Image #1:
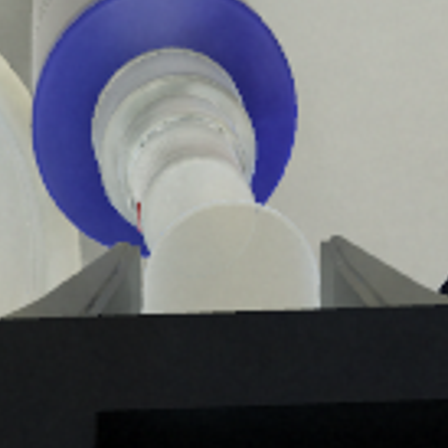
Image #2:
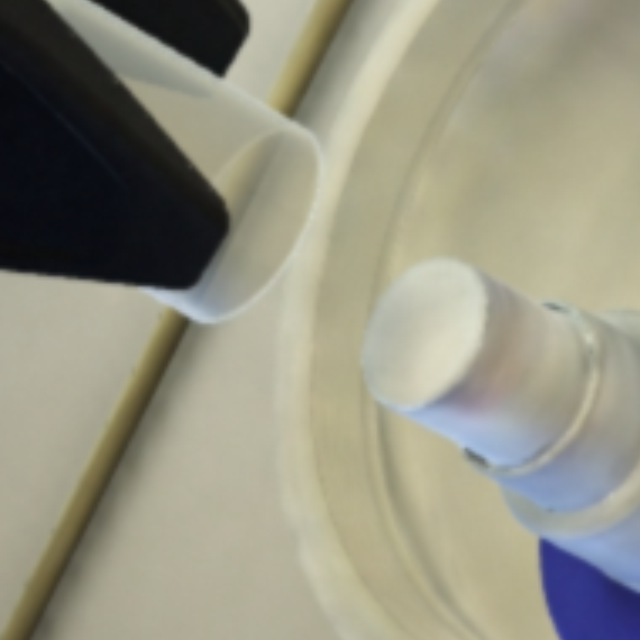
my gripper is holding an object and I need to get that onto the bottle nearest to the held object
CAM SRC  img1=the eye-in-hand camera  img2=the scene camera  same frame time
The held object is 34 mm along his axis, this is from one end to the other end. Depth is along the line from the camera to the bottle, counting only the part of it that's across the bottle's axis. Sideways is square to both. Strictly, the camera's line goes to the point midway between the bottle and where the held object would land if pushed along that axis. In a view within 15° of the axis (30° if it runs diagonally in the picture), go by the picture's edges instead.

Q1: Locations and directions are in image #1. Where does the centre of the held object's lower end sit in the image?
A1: [231, 285]

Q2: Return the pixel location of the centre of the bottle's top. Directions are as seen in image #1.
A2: [199, 218]

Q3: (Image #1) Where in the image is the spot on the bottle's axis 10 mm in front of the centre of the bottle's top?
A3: [209, 244]

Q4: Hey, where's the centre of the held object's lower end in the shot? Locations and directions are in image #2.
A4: [249, 223]

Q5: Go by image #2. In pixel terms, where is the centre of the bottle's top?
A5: [420, 330]

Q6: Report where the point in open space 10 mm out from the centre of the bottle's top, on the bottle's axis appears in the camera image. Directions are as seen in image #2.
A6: [357, 296]

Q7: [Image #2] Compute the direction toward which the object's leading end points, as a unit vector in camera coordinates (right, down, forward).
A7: [0.71, 0.45, 0.55]

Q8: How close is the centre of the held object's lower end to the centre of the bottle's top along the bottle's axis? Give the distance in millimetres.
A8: 28.9 mm

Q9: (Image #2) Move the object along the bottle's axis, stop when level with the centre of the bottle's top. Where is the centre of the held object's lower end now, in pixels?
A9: [435, 325]

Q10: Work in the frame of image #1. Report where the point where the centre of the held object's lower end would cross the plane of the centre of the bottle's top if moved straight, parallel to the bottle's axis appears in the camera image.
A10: [201, 203]

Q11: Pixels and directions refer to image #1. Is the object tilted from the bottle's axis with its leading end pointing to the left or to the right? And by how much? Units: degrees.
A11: 10° right

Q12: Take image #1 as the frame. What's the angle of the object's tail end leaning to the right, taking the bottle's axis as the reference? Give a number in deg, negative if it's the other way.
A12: -10

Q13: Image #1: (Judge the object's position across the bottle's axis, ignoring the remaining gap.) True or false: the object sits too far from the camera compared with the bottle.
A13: False

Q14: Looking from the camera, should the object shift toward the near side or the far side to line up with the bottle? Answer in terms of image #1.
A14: Far side

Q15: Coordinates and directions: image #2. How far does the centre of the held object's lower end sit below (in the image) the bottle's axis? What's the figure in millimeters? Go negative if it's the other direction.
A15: -1.2

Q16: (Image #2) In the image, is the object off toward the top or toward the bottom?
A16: Top
